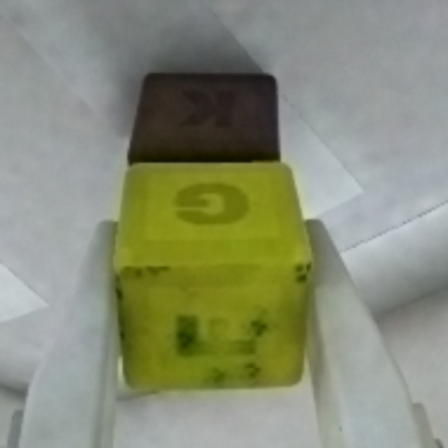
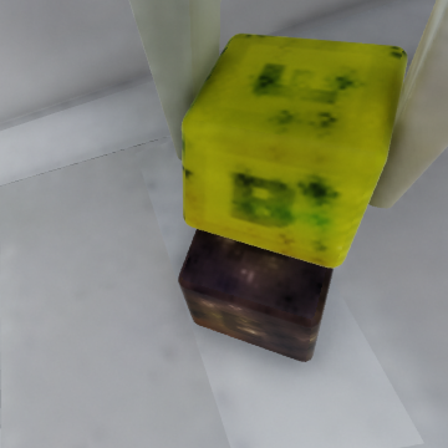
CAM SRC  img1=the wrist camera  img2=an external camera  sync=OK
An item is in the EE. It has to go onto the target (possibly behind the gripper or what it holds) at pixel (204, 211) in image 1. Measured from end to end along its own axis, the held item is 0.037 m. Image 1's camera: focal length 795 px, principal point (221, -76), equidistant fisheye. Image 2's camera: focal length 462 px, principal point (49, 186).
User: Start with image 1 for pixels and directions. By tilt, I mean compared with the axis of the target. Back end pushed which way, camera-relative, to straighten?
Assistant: Away from the camera.

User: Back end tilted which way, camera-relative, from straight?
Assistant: Toward the camera.

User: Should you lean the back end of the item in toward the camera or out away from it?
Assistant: away

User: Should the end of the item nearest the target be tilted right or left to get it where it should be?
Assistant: right

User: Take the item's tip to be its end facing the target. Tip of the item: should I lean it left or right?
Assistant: Right.

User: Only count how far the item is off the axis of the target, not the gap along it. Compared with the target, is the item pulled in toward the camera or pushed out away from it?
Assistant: Pulled in

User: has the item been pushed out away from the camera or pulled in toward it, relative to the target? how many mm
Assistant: pulled in toward the camera, 8 mm

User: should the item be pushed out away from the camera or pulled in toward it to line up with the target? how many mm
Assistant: pushed out away from the camera, 8 mm

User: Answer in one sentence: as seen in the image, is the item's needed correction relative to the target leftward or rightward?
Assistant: Its needed correction is leftward.

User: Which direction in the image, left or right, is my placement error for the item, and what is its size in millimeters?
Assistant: Right, 1 mm

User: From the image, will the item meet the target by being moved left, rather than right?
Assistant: Yes
